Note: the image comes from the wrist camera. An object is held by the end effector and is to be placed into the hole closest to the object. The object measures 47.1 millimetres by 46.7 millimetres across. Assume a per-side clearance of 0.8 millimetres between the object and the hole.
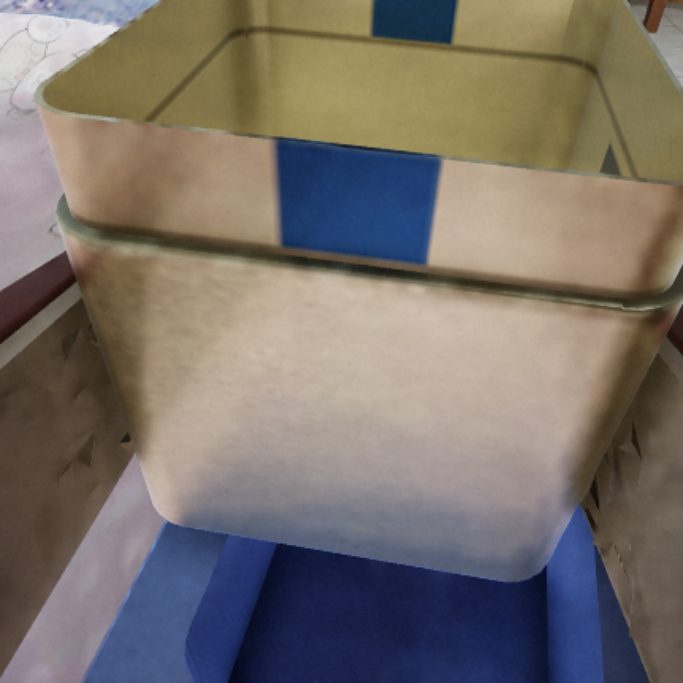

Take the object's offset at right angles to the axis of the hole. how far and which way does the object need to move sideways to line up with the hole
7.9 mm right
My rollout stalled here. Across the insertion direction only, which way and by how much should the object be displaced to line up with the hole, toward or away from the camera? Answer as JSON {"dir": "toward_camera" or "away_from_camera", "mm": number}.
{"dir": "toward_camera", "mm": 12.2}
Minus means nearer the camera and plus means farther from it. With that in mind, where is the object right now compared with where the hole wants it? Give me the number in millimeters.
+12.2 mm
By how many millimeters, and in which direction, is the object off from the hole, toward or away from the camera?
12.2 mm away from the camera
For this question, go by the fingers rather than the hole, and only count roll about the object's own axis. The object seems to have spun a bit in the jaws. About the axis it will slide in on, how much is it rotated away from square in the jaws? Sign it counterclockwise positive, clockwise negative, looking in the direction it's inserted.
-5°
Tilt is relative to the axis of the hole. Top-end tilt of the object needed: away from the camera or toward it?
The top end needs tilting 2° away from the camera.
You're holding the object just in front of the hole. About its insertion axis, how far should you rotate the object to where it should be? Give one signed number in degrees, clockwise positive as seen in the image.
+4°
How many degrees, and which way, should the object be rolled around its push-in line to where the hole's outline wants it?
4° clockwise.
